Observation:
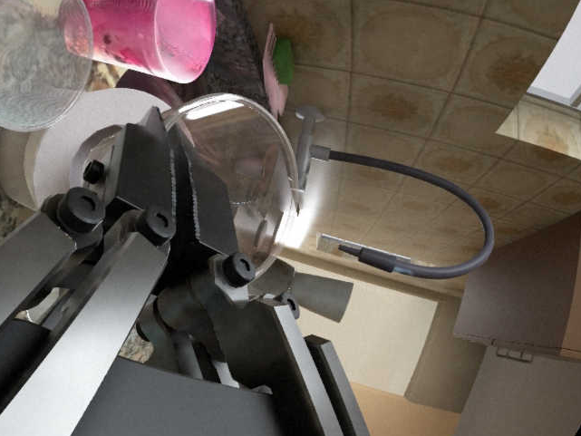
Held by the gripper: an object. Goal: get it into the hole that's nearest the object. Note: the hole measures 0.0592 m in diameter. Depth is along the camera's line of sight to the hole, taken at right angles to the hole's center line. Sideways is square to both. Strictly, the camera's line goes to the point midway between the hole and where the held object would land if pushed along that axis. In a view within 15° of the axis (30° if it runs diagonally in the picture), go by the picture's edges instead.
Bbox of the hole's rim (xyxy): [68, 124, 169, 227]
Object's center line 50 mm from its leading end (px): [168, 186]
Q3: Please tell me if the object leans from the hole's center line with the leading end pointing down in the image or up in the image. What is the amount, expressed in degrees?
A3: Down, 6.9°
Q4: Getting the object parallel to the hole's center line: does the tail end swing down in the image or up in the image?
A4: Down
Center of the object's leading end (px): [124, 180]
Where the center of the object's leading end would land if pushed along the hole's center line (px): [121, 178]
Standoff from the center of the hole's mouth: 4.4 mm
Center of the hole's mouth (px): [121, 177]
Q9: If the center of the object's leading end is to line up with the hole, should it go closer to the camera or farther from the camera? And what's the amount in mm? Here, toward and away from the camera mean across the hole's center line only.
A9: Closer, 0.4 mm
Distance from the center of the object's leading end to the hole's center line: 0.7 mm
